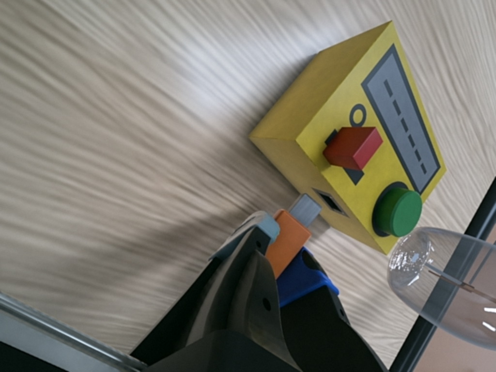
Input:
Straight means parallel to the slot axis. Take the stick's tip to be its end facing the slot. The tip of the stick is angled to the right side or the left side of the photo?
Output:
It is angled to the right side.
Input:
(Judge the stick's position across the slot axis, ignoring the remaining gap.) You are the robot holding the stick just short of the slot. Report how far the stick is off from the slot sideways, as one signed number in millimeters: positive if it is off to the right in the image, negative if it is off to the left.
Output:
-8 mm
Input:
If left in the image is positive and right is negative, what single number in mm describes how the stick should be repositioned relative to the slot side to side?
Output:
-8 mm
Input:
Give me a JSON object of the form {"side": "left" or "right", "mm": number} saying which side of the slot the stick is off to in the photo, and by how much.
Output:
{"side": "left", "mm": 8}
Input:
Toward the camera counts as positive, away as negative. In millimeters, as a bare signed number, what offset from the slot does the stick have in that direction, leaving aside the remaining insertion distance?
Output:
10
